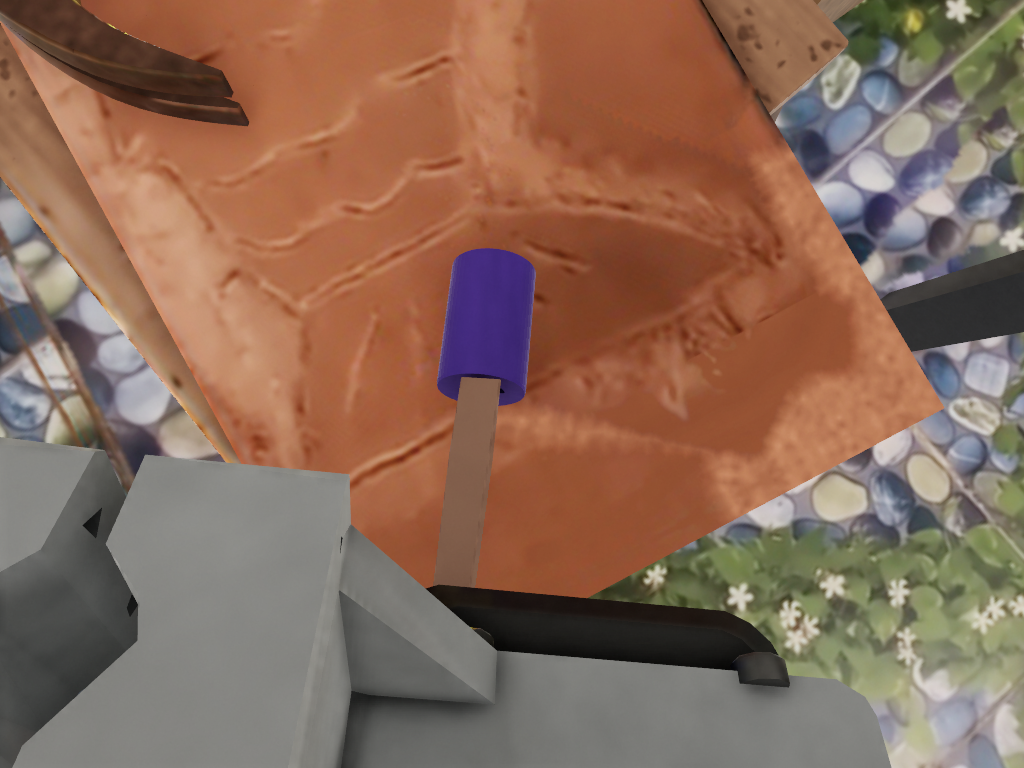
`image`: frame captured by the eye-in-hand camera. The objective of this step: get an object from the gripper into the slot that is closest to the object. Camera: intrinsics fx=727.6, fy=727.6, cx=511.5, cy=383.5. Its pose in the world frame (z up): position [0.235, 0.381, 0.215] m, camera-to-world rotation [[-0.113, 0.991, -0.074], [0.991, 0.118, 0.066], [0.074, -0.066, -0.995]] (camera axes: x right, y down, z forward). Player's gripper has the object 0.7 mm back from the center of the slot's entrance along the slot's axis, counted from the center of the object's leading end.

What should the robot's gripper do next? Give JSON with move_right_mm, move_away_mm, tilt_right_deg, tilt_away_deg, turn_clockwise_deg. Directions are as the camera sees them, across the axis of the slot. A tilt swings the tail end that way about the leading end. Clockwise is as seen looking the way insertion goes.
{"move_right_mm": 0.3, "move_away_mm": 8.3, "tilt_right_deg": 1, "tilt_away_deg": -10, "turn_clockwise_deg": -6}
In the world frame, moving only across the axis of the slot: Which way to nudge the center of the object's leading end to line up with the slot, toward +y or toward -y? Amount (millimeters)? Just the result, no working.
0.5 mm +y
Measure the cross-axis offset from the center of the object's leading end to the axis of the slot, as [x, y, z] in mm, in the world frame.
[2.5, 0.5, -7.9]
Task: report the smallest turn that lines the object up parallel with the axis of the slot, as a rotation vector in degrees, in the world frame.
[0, -10, 1]
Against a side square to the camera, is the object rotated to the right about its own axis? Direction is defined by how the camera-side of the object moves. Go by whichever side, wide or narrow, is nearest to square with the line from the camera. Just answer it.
No
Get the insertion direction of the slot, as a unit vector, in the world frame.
[-0.95, 0.00, -0.30]
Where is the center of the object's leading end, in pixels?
(480, 378)
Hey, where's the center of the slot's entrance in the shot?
(481, 390)
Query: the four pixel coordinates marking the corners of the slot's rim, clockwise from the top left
(456, 388), (499, 386), (505, 393), (463, 395)
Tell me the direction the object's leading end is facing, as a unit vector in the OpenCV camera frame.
[0.12, -0.97, 0.20]
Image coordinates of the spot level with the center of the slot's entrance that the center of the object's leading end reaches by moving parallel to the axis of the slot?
(481, 375)
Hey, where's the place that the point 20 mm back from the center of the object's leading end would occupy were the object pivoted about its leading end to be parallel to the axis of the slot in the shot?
(469, 480)
